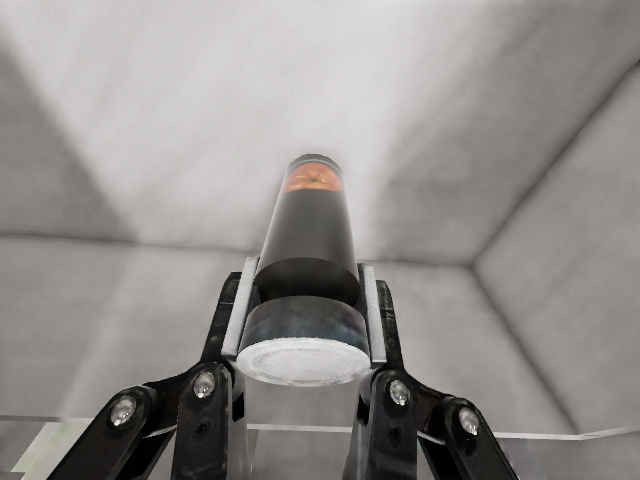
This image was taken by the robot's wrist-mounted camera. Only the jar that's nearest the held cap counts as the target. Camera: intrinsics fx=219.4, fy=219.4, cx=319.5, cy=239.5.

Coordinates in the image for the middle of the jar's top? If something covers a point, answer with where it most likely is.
[306, 294]

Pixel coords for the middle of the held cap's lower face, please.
[306, 327]

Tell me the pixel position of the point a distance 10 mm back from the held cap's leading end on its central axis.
[304, 359]

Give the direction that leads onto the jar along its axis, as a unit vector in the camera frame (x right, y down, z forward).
[0.02, -0.67, 0.74]

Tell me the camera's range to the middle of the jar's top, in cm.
8.5 cm

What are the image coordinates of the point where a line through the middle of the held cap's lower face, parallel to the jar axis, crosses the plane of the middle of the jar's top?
[308, 299]

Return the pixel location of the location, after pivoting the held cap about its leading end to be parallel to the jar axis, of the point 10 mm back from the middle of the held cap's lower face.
[304, 358]

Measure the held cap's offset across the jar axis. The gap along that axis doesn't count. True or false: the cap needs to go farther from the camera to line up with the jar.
False
